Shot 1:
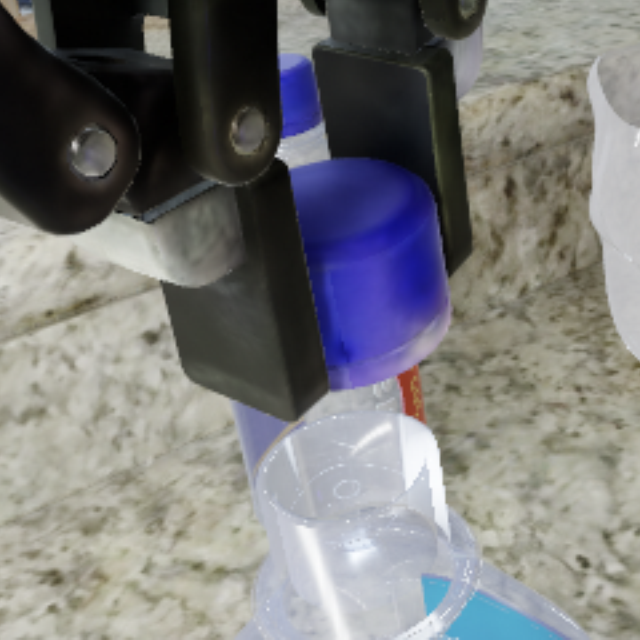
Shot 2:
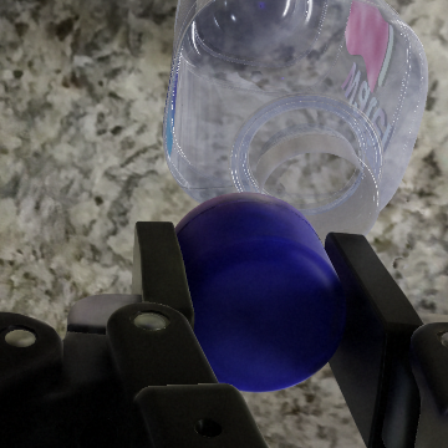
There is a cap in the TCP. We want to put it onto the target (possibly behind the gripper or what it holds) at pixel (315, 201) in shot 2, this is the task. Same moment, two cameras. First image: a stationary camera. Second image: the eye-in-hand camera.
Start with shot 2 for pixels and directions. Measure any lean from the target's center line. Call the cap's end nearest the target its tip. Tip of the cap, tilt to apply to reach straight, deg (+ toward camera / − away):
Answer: 2°
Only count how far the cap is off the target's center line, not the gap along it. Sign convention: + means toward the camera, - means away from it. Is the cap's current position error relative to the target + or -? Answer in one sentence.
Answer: The error is -.
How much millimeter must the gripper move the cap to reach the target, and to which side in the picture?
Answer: 16.3 mm to the right
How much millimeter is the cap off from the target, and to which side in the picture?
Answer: 16.3 mm to the left
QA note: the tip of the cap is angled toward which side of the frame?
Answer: Left
